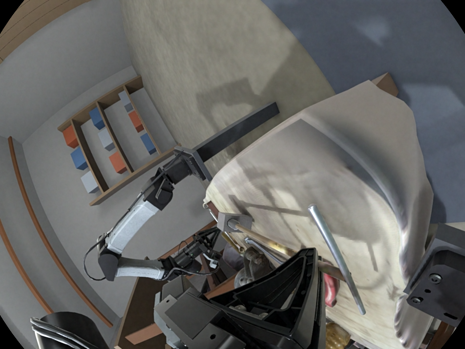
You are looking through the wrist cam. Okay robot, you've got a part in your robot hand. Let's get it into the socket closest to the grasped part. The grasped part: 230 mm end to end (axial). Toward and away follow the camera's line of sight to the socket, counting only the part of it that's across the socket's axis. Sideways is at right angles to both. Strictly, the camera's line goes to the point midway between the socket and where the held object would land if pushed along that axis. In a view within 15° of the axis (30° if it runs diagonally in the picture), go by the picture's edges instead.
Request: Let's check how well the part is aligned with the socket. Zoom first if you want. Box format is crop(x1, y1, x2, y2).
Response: crop(180, 170, 280, 270)
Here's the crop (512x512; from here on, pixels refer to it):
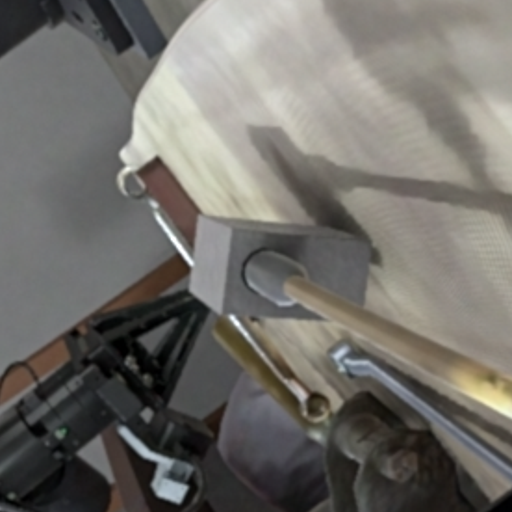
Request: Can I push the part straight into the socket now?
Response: Yes. It's lined up and straight, so guide it straight in.
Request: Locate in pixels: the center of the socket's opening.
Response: (264, 271)
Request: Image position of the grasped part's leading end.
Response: (265, 271)
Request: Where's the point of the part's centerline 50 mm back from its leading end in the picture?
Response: (321, 301)
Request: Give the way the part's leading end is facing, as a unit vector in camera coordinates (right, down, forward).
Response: [-0.31, 0.08, 0.95]
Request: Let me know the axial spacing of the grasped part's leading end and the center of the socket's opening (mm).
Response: 1 mm
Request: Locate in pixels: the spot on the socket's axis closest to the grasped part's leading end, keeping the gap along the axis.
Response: (265, 272)
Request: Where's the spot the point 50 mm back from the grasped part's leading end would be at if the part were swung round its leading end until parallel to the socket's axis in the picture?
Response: (320, 299)
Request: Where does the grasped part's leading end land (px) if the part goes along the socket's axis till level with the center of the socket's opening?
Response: (264, 270)
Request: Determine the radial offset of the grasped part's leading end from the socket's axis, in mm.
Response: 0 mm
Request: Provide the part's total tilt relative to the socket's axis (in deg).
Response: 1°
